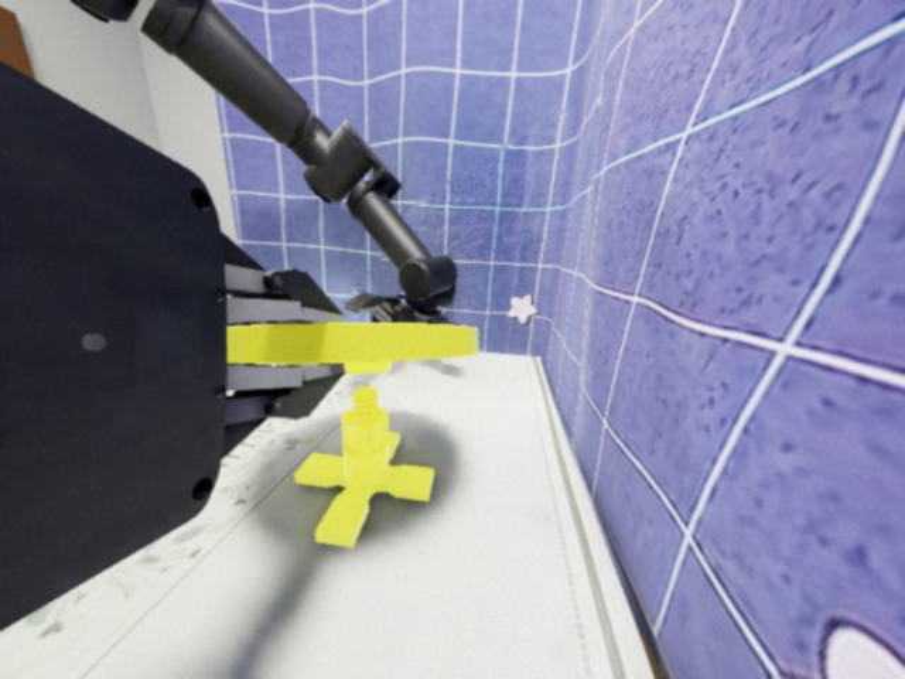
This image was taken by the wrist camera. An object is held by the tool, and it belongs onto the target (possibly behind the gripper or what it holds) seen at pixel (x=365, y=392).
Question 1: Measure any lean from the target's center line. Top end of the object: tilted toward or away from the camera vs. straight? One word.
away

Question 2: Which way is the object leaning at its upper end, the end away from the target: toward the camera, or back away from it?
Back away from it
